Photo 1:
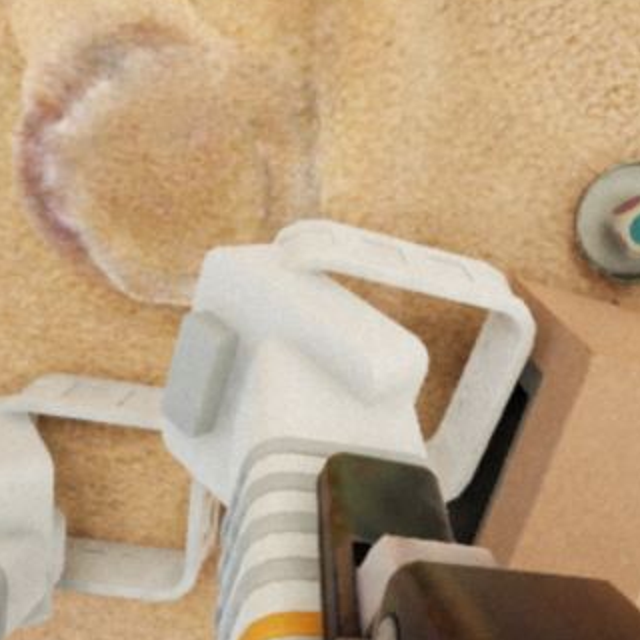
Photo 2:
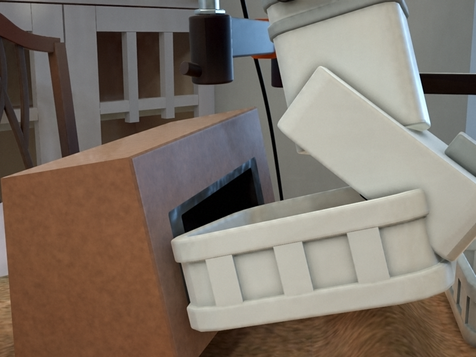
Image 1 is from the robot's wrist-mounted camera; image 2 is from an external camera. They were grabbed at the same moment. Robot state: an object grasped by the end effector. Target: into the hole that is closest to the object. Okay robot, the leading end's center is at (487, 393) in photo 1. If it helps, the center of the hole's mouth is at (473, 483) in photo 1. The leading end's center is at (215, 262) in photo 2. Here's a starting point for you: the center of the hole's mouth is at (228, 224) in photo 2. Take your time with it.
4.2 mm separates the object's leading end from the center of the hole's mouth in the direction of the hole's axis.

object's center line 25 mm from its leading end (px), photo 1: (415, 379)
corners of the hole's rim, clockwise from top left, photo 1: (501, 357), (529, 397), (444, 615), (428, 554)
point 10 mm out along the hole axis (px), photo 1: (445, 478)
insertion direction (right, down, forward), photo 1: [0.92, 0.24, 0.31]
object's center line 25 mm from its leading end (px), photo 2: (285, 249)
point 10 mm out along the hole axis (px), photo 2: (253, 221)
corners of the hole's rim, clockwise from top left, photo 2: (180, 215), (250, 167), (263, 231), (199, 301)
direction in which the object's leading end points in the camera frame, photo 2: [-0.91, 0.21, 0.35]
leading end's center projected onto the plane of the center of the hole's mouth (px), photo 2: (204, 263)
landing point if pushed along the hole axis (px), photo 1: (499, 395)

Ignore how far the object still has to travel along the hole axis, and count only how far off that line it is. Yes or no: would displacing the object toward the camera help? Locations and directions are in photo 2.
No

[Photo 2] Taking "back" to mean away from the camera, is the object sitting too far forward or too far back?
too far forward

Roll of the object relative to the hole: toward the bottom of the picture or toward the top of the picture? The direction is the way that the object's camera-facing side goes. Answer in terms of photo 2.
up

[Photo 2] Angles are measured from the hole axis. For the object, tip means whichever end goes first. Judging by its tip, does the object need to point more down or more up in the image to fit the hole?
up

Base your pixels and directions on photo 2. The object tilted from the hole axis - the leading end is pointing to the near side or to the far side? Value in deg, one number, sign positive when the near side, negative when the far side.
-1

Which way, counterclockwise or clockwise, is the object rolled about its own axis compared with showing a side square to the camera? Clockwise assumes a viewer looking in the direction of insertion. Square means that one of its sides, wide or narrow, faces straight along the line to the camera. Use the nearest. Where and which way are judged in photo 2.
counterclockwise
